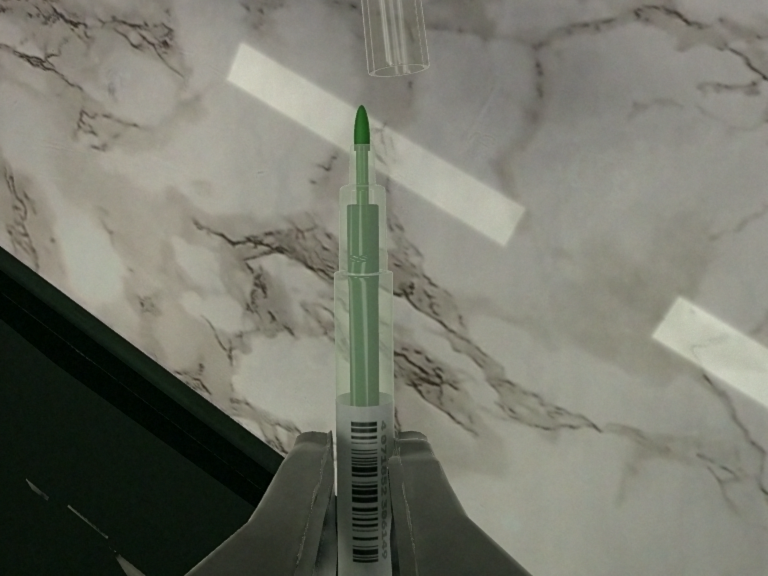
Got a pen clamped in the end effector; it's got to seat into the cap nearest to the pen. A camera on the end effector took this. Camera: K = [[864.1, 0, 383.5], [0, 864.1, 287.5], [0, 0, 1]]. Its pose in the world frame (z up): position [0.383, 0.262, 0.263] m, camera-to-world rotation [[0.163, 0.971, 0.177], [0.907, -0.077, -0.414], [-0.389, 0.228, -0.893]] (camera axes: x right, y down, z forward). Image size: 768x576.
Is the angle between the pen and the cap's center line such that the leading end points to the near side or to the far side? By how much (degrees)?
near side, 4 degrees
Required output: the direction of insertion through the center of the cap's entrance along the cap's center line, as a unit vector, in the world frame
[-0.99, 0.00, -0.11]
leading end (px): (361, 104)
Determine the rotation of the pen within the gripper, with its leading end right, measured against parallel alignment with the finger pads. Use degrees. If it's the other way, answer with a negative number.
0
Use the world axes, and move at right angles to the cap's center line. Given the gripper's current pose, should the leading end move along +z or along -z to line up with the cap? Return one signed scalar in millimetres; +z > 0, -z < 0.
-11
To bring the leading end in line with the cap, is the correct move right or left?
right
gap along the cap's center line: 6 mm
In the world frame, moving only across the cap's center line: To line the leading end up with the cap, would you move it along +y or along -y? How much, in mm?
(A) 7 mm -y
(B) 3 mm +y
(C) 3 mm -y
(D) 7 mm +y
B
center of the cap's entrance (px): (399, 70)
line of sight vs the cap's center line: 80 degrees
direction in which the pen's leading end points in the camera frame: [-0.01, -0.99, -0.14]
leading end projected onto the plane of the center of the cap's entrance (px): (356, 65)
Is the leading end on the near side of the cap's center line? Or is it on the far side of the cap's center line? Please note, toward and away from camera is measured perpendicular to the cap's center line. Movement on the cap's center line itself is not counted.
near side
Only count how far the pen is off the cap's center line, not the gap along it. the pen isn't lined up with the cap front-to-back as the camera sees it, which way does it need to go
back, away from the camera
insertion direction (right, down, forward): [-0.12, -0.99, -0.07]
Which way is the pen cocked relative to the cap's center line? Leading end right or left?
right
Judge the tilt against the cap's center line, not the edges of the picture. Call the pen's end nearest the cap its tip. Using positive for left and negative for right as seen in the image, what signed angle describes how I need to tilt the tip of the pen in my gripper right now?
6°
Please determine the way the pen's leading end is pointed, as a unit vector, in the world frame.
[-0.99, 0.13, -0.10]
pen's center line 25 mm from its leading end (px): (363, 260)
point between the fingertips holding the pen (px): (364, 408)
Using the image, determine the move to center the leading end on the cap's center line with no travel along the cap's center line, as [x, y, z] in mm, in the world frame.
[1.3, 2.6, -11.0]
